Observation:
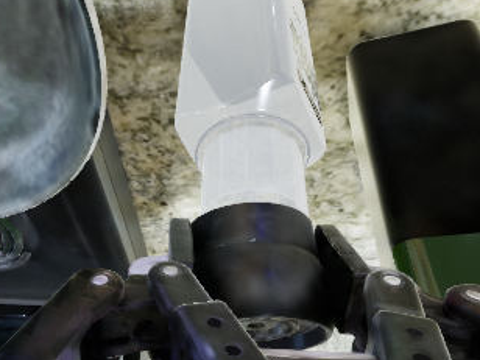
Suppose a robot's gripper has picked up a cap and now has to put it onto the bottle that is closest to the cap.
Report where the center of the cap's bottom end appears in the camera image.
(247, 234)
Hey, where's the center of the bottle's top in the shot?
(252, 221)
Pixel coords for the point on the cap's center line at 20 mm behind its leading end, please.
(252, 284)
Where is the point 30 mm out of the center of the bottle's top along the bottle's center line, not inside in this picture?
(253, 292)
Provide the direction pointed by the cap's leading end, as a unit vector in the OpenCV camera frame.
[0.02, -0.85, 0.52]
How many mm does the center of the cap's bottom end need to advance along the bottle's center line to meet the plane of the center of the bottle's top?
7.0 mm
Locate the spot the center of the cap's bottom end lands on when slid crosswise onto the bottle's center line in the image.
(252, 236)
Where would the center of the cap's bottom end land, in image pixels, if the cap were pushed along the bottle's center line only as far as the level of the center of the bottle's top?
(247, 219)
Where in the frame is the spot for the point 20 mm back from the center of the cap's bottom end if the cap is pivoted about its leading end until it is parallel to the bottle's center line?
(248, 282)
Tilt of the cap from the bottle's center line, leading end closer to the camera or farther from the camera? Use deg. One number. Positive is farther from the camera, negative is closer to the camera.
-6
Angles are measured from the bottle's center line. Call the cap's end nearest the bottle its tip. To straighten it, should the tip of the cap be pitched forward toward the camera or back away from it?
The tip should be pitched back away from the camera.
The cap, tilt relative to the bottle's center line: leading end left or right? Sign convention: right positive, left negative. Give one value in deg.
-4
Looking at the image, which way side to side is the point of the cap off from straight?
Left
